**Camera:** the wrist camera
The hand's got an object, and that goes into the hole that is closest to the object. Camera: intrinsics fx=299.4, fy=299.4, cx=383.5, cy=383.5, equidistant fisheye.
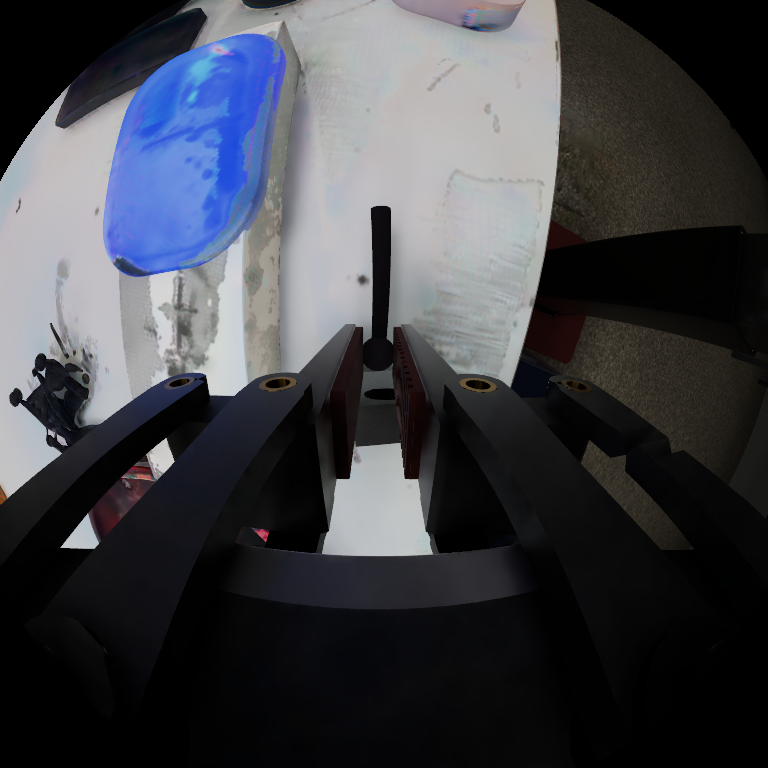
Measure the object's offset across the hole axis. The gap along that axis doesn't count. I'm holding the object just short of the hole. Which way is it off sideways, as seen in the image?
Left.
